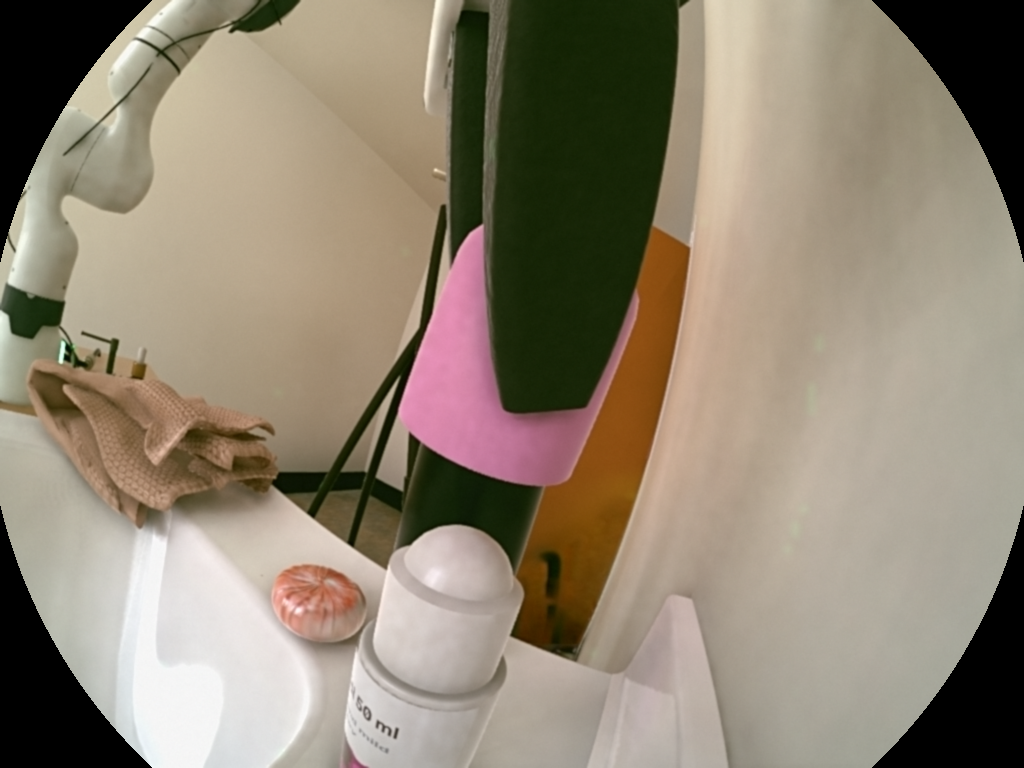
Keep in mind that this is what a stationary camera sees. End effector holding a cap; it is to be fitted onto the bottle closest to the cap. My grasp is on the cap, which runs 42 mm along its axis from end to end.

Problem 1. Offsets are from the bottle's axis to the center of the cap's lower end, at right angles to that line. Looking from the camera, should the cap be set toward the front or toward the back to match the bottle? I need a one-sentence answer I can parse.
It should be set toward the back.
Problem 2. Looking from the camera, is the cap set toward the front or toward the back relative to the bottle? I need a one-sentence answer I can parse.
It is set toward the front.
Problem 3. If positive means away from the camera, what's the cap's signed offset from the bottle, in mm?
-1.4 mm
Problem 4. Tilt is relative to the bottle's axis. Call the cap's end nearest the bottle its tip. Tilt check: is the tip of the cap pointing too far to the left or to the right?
left
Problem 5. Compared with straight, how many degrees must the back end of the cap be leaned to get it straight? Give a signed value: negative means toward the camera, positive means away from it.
+12°
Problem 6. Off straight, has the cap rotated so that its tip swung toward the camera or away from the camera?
Away from the camera
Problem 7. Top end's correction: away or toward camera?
away
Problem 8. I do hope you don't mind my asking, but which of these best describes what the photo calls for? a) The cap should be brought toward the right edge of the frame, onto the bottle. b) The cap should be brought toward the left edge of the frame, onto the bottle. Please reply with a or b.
a
